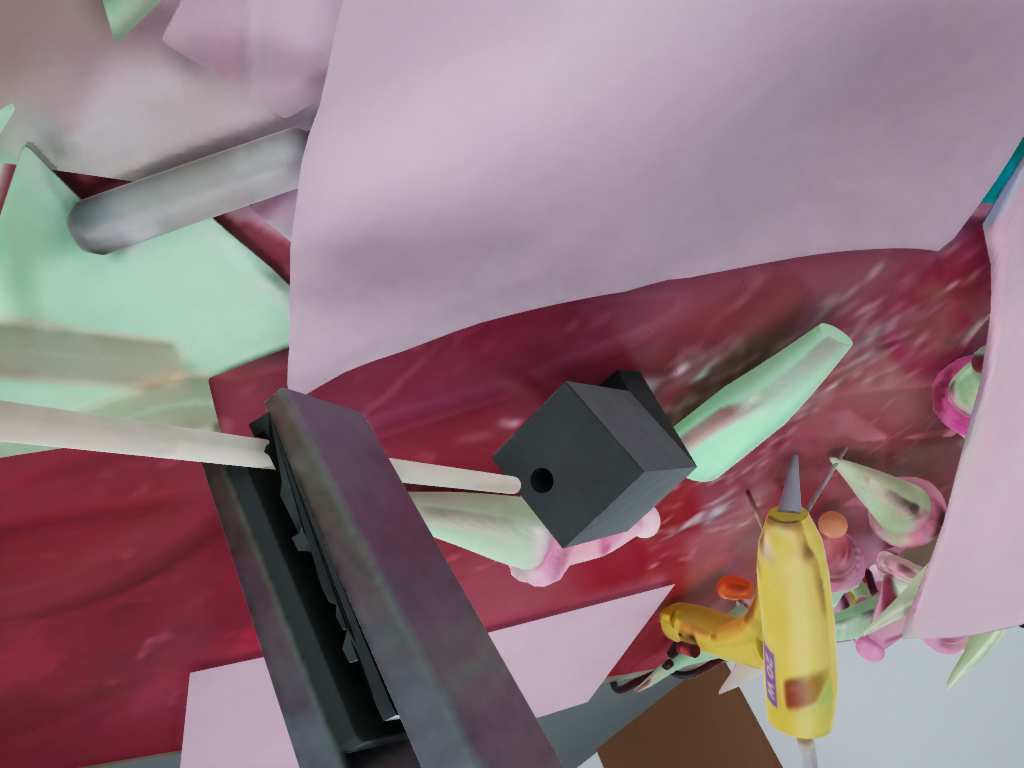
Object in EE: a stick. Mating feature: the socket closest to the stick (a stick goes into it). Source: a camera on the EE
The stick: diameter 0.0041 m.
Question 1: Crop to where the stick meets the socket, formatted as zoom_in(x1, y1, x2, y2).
zoom_in(420, 410, 580, 570)
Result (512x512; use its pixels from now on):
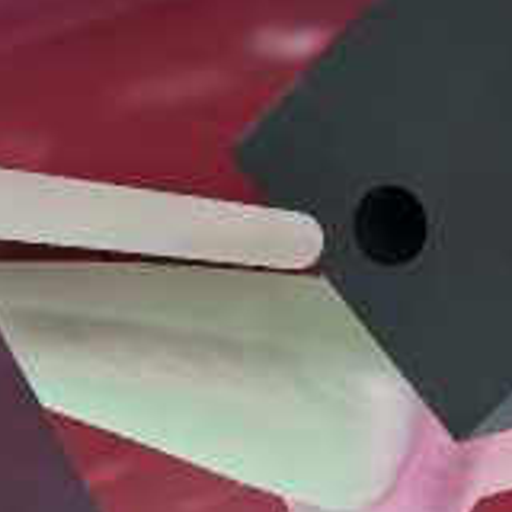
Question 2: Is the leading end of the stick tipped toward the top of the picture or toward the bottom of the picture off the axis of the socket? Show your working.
Leading end at [299, 241]
30 mm back along its center line: [114, 217]
If it were straight, that would be at [93, 261]
The difference has a component of 41.1 px toward the top of the picture
At about 15.39 px/mm, that's 41.1 / 15.39 = 2.7 mm
Its tail end leans asin(2.7 / 30) = 5° that way, so its leading end points toward the bottom of the picture
Answer: down
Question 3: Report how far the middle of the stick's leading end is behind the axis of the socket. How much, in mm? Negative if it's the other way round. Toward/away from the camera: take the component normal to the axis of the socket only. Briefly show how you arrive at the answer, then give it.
Leading end at [299, 241], socket at [389, 225]
Gap along the axis ≈ 20.2 mm
Pushed straight in, it lands at [411, 230]
Its miss has a component of 20.9 px toward the viewer
Scale that way ≈ 11.11 px/mm
Offset = 20.9 / 11.11 = 1.9 mm
Answer: -1.9
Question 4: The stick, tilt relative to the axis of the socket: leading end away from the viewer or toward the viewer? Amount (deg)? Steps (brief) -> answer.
Leading end at [299, 241]
30 mm back along its center line: [114, 217]
If it were straight, that would be at [93, 261]
The difference has a component of 23.4 px toward the viewer
At about 13.16 px/mm, that's 23.4 / 13.16 = 1.8 mm
Its tail end leans asin(1.8 / 30) = 3° that way, so its leading end points away from the viewer
Answer: away, 3 deg
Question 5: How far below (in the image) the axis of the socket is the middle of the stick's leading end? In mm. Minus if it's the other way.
+0.5
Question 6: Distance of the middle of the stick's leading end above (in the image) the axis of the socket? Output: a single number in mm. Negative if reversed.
-0.5
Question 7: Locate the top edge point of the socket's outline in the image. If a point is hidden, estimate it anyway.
[385, 184]
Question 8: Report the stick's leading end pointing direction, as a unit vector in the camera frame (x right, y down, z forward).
[0.41, 0.16, 0.90]
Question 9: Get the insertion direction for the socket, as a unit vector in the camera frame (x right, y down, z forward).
[0.45, 0.06, 0.89]
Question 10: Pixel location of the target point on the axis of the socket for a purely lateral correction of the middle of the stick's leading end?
[276, 235]
